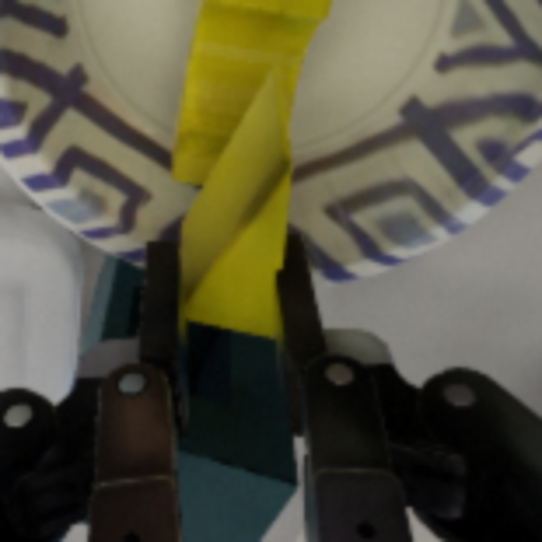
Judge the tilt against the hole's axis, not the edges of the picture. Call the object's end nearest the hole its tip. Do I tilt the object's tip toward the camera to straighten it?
Yes.
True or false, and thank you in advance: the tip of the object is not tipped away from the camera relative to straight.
False
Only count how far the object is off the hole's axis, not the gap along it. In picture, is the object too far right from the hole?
Yes
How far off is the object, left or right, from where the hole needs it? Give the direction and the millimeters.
2.9 mm right
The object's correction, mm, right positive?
-2.9 mm
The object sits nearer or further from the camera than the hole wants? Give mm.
Further, 8.0 mm.
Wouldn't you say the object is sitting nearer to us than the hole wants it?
No
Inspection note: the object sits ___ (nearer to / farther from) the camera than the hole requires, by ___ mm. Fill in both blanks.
Farther from, 8.0 mm
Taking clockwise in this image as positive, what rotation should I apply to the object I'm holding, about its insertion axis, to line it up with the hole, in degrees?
+7°
